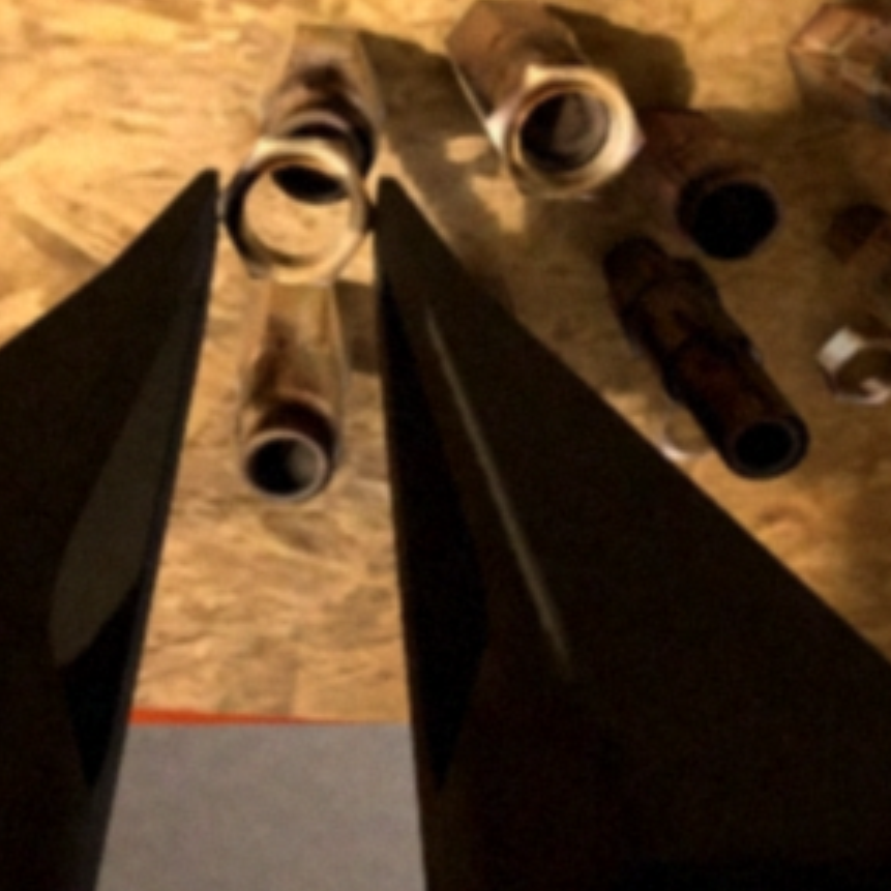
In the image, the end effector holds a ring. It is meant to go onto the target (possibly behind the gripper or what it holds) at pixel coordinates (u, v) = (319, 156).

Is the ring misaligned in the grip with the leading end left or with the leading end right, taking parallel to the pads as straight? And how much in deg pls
Unclear from this view: probably between 23 degrees left and 10 degrees right. I'd look again from closer, or from another side.
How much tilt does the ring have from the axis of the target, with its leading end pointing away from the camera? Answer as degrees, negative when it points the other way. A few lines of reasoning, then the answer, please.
Leading end at [297, 204]
10 mm back along its center line: [295, 236]
If it were straight, that would be at [294, 242]
The difference has a component of 5.2 px closer to the camera
At about 5.4 px/mm, that's 5.2 / 5.4 = 1.0 mm
Its tail end leans asin(1.0 / 10) = 6° that way, so its leading end points farther from the camera
Answer: 6
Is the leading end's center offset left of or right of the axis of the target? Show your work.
Leading end at [297, 204], target at [319, 156]
Gap along the axis ≈ 8.8 mm
Pushed straight on, it lands at [299, 177]
Its miss has a component of 18.1 px left
Scale that way ≈ 5.1 px/mm
Offset = 18.1 / 5.1 = 3.5 mm
Answer: left
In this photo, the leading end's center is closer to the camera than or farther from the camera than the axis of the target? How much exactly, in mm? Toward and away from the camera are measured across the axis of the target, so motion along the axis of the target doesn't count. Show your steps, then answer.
Leading end at [297, 204], target at [319, 156]
Gap along the axis ≈ 8.8 mm
Pushed straight on, it lands at [299, 177]
Its miss has a component of 21.9 px farther from the camera
Scale that way ≈ 4.66 px/mm
Offset = 21.9 / 4.66 = 4.7 mm
Answer: 4.7 mm farther
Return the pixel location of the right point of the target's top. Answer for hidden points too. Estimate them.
[373, 159]
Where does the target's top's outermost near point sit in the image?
[322, 105]
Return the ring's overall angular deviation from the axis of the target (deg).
6
